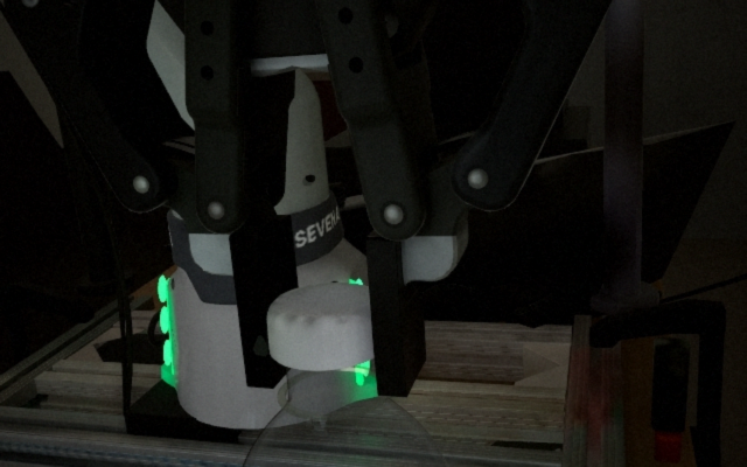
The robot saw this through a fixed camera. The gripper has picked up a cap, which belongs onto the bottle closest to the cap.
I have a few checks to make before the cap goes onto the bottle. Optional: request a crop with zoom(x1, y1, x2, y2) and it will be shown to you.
zoom(240, 250, 410, 420)
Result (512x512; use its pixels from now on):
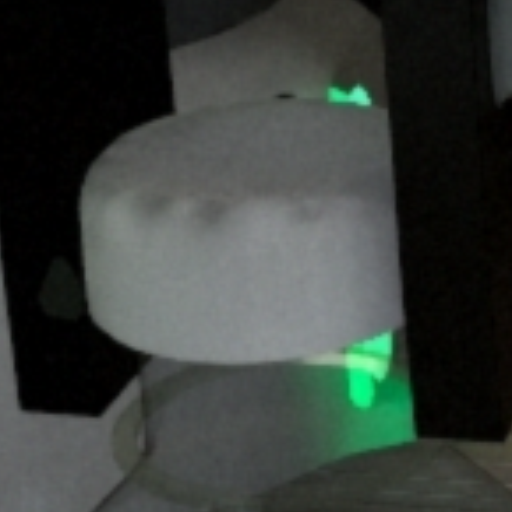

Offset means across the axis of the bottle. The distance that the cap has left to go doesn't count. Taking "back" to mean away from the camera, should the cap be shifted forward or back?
back

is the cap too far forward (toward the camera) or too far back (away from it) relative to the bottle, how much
too far forward, 2 mm
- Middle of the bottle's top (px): (274, 305)
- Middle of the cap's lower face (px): (269, 287)
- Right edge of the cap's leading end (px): (449, 269)
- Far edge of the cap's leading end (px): (264, 221)
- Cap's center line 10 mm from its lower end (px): (258, 169)
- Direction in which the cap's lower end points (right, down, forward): [0.07, 0.96, 0.26]
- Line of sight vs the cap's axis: 67°
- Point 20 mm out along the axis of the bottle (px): (253, 68)
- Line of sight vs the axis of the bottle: 66°
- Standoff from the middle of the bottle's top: 2 mm
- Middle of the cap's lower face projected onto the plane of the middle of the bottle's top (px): (272, 315)
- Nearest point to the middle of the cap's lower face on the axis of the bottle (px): (271, 278)
